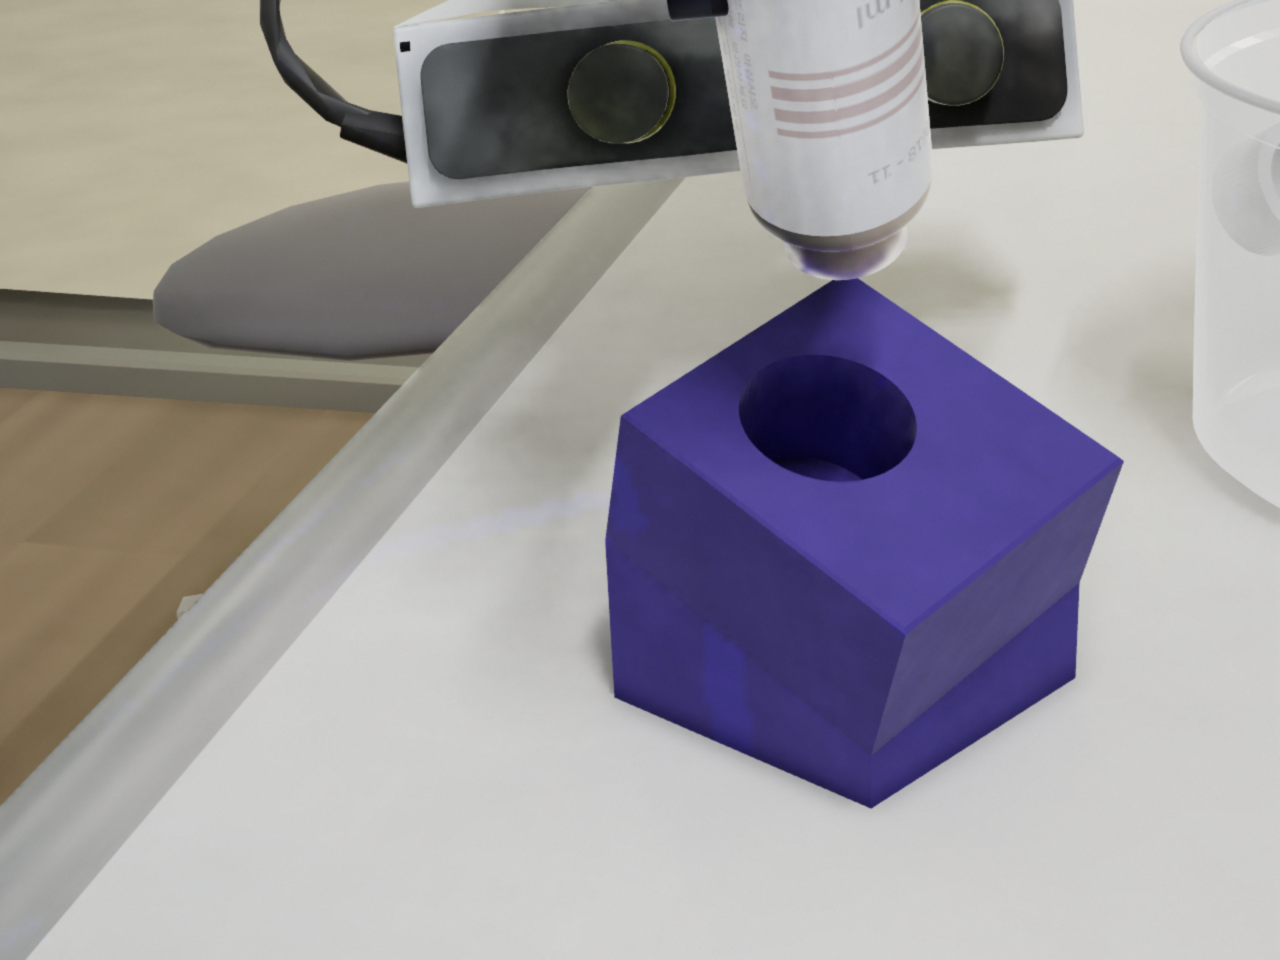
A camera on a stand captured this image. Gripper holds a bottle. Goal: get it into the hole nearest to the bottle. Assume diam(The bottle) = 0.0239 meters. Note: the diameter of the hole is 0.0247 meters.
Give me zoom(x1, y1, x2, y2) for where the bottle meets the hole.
zoom(520, 0, 1240, 720)
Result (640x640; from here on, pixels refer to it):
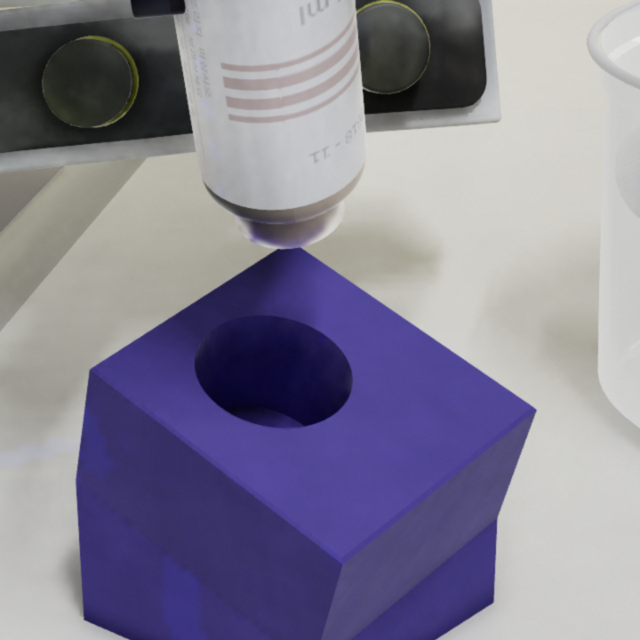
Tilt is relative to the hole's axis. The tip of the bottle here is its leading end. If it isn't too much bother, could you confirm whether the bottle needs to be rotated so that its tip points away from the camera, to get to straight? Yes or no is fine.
No
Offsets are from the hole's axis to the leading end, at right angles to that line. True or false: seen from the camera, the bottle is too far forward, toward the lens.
False
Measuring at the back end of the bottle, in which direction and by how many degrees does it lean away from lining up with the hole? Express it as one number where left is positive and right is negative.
+14°
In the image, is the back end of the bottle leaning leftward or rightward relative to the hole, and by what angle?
Leftward, 14°
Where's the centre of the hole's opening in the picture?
[273, 370]
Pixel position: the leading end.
[289, 211]
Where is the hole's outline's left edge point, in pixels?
[195, 353]
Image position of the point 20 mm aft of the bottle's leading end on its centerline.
[275, 102]
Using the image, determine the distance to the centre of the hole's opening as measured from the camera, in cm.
30.2 cm
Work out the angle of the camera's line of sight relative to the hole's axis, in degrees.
47
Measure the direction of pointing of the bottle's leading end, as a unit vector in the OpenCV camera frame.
[0.16, 0.67, 0.72]
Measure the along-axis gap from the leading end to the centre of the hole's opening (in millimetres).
28.3
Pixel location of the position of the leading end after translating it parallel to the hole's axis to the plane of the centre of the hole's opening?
[260, 351]
